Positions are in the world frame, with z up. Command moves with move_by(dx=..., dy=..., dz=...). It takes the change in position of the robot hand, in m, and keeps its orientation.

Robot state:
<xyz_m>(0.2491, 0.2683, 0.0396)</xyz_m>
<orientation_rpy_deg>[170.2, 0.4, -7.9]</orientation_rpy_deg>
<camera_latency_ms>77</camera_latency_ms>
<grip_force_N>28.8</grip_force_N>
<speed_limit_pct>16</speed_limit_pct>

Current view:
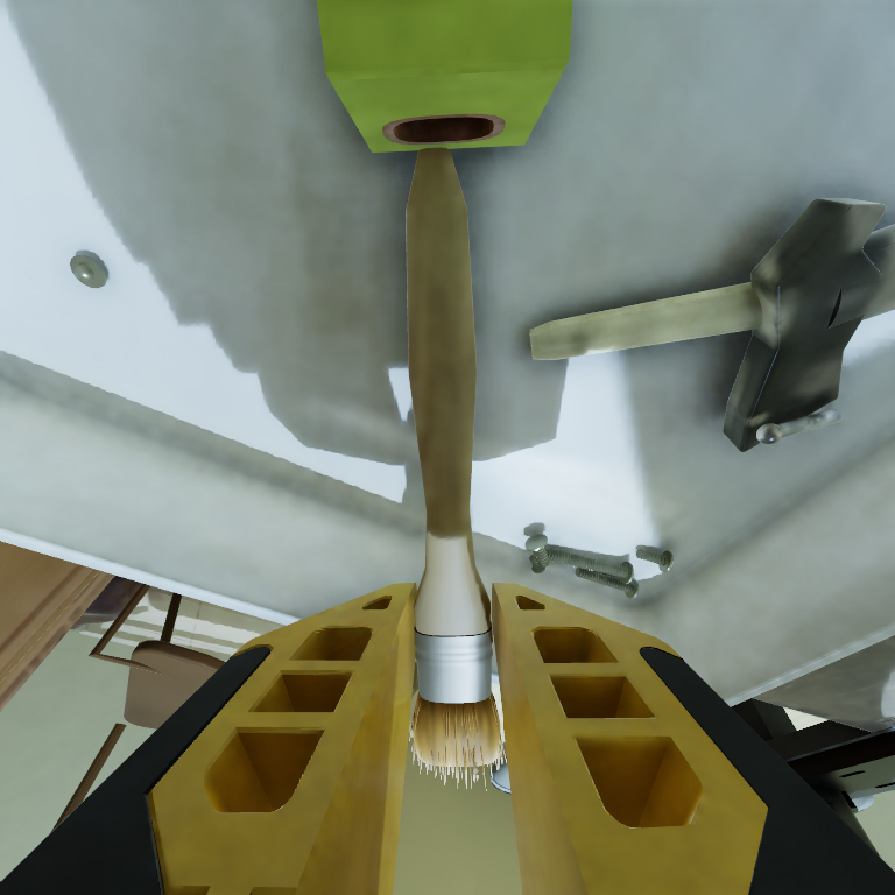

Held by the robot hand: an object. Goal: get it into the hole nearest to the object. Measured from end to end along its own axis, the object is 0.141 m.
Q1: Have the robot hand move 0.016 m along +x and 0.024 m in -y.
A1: move_by(dx=0.0160, dy=-0.0240, dz=0.0000)
